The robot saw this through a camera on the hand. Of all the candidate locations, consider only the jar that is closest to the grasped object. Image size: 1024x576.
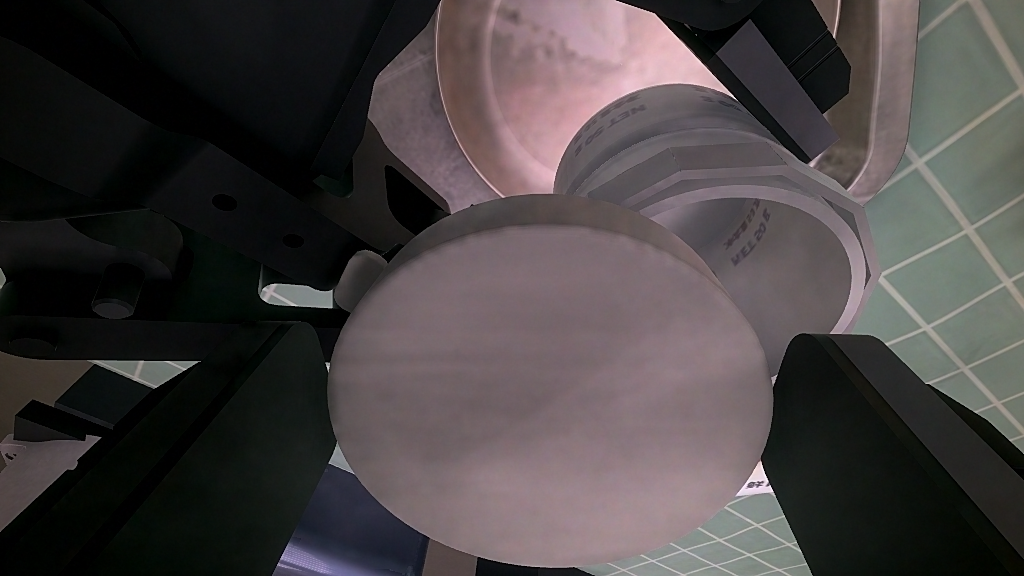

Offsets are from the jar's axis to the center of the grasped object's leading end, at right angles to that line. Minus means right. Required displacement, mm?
-26.2 mm
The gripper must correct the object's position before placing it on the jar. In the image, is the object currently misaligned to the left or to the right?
To the left
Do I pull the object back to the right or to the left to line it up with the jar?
right
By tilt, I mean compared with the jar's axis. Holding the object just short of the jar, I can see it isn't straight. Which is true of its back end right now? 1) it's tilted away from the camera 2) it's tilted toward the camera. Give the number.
2
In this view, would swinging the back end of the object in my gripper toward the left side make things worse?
No
